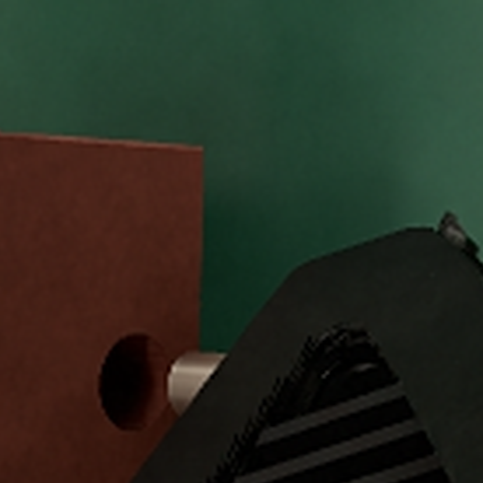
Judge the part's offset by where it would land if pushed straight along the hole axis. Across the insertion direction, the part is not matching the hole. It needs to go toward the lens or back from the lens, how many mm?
Toward the lens, 1.7 mm.

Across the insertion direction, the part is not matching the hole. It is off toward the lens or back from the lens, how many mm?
Back from the lens, 1.7 mm.

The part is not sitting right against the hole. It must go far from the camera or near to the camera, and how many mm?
Near to the camera, by 1.7 mm.
